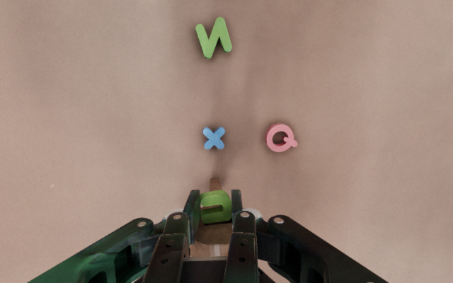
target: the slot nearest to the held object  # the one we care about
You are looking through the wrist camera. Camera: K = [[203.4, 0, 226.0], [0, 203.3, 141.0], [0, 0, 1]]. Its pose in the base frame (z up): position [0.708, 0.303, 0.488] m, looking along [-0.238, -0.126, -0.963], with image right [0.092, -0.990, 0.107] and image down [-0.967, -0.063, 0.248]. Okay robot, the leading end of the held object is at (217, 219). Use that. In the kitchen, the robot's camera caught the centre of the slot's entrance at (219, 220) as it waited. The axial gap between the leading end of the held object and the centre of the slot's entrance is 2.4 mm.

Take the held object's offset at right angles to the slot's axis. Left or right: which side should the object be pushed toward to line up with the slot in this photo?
right

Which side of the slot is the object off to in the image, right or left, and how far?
Left, 1.6 mm

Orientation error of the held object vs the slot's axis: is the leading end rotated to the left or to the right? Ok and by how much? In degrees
2 deg right

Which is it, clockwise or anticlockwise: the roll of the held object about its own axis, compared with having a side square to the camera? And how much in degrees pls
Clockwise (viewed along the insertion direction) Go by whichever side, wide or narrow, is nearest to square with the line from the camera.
8 deg anticlockwise

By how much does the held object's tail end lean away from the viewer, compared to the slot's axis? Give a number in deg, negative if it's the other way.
1

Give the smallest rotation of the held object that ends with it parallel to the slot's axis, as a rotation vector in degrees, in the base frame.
[0, -1, -2]

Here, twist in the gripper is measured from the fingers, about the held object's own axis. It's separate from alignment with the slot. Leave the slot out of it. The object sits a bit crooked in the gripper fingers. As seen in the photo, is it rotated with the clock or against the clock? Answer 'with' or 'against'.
against

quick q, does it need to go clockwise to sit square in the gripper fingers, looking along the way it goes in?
yes

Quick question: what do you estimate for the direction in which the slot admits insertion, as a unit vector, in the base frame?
[-0.99, -0.13, 0.00]

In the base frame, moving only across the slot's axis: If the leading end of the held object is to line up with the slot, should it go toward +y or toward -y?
-y

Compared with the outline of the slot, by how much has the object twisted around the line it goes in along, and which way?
Anticlockwise, 8°.

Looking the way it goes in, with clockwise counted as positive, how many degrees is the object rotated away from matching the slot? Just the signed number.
-8
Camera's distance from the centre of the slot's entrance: 17.8 cm
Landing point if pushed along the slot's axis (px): (217, 222)
